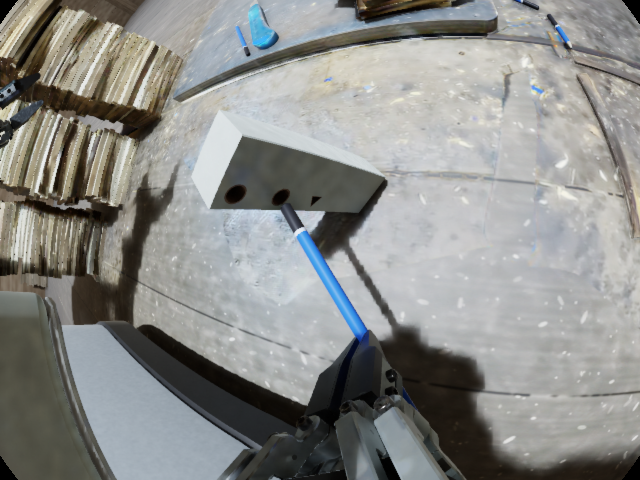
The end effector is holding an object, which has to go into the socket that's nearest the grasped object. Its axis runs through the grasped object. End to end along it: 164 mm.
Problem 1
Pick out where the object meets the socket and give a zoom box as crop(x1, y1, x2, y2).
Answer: crop(230, 170, 330, 270)
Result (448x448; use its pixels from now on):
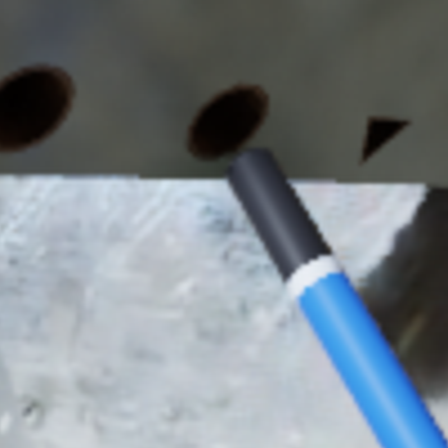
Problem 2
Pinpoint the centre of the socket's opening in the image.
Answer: (227, 122)
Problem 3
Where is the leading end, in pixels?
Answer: (244, 158)
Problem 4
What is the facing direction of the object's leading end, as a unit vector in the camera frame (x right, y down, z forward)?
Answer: [-0.50, -0.80, 0.33]
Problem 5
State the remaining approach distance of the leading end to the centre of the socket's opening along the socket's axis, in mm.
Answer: 2 mm
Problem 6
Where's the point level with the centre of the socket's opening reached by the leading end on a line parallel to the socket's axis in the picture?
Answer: (236, 149)
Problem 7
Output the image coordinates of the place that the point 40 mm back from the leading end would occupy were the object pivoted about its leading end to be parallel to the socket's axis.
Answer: (420, 368)
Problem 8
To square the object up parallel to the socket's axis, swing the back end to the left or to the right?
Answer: Right
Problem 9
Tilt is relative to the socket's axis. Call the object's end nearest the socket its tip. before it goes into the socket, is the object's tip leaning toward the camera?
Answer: yes
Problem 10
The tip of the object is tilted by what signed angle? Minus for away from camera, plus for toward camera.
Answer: +4.4°
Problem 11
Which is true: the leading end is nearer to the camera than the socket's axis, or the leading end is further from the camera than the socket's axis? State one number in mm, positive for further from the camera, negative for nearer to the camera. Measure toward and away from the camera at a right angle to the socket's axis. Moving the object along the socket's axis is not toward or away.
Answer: +6
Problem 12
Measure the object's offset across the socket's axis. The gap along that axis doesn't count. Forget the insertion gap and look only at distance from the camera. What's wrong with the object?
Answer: Too far from the camera.
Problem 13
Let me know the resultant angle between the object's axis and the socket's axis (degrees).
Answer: 9.3°
